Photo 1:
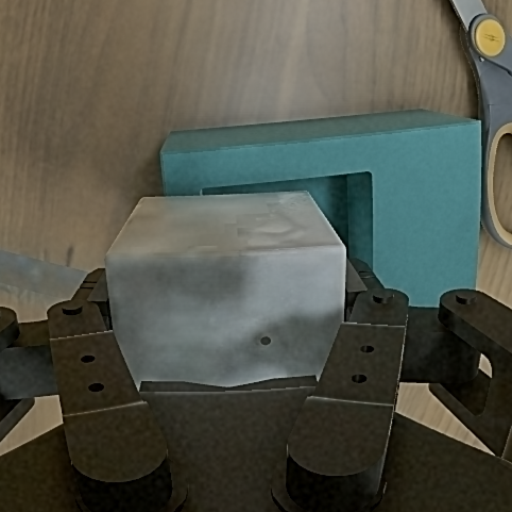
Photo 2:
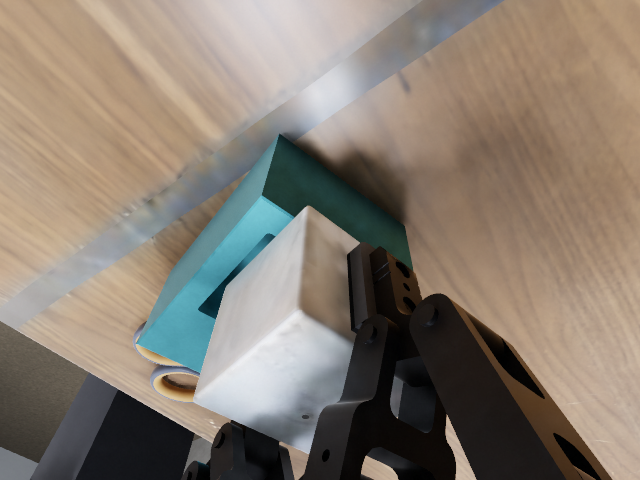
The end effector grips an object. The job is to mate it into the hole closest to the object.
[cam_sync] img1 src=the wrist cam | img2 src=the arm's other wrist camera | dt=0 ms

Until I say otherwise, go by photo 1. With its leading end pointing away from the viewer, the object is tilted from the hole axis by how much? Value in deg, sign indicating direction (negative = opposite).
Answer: 1
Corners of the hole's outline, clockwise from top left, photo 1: [199, 188], [372, 170], [372, 322], [214, 342]
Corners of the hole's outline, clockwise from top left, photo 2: [268, 231], [378, 301], [298, 362], [196, 309]
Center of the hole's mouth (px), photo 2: [285, 305]
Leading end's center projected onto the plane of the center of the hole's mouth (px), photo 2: [316, 278]

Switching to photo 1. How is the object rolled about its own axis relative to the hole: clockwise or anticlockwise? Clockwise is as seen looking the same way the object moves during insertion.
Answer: Clockwise
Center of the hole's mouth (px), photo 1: [292, 262]
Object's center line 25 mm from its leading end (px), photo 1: [228, 305]
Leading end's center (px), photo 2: [316, 282]
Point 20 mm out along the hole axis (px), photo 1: [303, 286]
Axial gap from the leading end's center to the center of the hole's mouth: 3 mm
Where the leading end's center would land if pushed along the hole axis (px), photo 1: [227, 268]
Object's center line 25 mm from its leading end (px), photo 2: [314, 329]

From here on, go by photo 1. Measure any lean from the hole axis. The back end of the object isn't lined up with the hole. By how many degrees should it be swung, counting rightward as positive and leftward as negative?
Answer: +2°

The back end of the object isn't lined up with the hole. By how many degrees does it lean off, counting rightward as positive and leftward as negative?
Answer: -2°
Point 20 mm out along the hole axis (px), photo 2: [280, 342]
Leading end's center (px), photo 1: [227, 271]
